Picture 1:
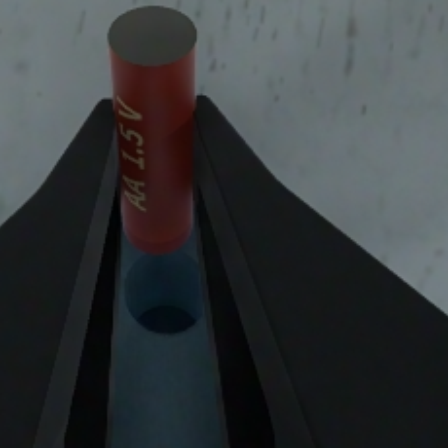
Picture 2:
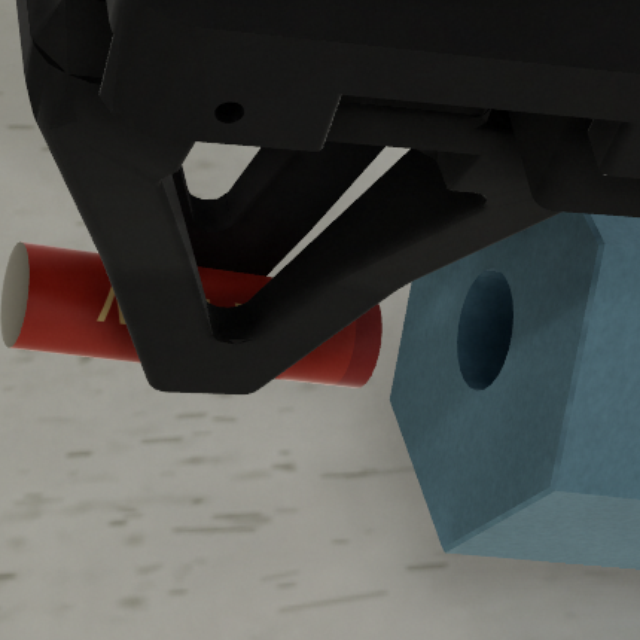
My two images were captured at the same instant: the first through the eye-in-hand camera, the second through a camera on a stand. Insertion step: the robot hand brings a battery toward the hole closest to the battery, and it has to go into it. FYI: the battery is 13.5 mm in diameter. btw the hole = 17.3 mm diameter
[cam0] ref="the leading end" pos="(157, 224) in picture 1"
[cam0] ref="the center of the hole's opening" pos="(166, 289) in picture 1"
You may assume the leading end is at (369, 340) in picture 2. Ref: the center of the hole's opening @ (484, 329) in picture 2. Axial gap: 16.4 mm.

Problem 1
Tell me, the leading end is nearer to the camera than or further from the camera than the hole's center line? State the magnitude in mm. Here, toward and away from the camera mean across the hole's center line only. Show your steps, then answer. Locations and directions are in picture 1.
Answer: Picture 1: leading end at (157, 224), hole at (166, 289)
Picture 2: leading end at (369, 340), hole at (484, 329)
Let g be the gap along the axis, d the offset away from picture 1's camera, and s the offset to the right in picture 1
s ≈ -1.6 mm
In picture 1 it looks 11.0 mm out along the axis: 0.46 g + 0.89 d + 0.01 s = 11.0
In picture 2 it looks 15.5 mm out along the axis: 0.9 g + 0.34 d + 0.28 s = 15.5
Solving: g = 16.2 mm, d = 4.0 mm
So: further, 4.0 mm
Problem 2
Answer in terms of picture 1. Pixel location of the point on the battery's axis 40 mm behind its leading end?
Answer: (153, 78)
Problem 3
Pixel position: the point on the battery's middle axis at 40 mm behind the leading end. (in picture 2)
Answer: (86, 303)
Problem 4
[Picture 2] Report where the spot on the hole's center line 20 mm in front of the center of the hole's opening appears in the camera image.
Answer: (354, 310)
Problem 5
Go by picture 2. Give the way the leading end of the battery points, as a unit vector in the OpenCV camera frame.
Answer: [0.87, 0.09, 0.49]
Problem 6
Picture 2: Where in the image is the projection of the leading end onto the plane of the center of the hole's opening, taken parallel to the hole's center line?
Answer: (474, 355)
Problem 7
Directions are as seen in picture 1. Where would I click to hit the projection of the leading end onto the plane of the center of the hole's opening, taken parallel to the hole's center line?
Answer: (158, 270)
